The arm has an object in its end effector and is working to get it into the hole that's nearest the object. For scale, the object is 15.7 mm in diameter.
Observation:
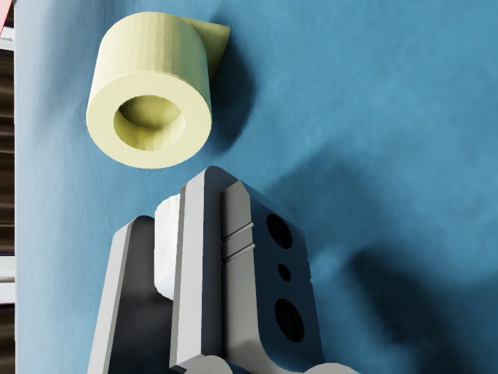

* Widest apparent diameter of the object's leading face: 75 px
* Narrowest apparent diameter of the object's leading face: 43 px
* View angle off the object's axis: 55°
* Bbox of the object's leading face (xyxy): [154, 191, 229, 234]
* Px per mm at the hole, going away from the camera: 3.0
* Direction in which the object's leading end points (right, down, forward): [-0.03, -0.73, 0.68]
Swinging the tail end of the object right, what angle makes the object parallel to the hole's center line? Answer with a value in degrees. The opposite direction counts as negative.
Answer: -1
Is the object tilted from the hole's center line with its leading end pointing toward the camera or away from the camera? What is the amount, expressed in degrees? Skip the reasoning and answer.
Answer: Toward, 6°
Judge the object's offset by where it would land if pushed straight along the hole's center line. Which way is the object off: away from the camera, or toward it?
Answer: toward
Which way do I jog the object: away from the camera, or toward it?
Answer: away
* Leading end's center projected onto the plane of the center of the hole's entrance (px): [188, 115]
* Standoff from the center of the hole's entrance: 33.3 mm
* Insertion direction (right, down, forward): [-0.01, -0.65, 0.76]
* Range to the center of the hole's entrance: 13.8 cm
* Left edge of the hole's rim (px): [113, 123]
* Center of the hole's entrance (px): [149, 124]
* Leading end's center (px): [192, 213]
